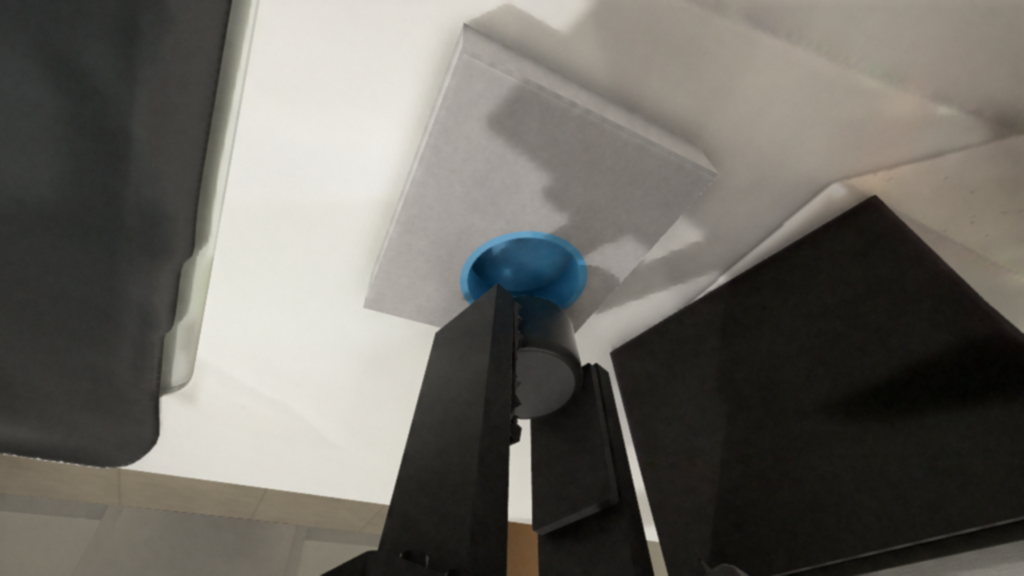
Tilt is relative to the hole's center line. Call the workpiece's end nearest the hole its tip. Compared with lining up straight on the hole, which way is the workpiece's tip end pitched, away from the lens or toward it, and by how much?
Away from the lens, 10°
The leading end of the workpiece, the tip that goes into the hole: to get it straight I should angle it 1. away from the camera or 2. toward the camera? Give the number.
2
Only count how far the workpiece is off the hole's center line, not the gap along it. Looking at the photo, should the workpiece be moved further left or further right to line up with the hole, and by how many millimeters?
Further right, 2.0 mm
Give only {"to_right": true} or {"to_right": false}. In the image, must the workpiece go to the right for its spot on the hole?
{"to_right": true}
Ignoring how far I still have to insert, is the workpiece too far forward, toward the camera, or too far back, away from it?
It's too far back.
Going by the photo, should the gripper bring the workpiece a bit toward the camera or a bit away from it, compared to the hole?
A bit toward the camera, 18.3 mm.
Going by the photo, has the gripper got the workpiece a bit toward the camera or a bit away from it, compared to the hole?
A bit away from the camera, 18.3 mm.
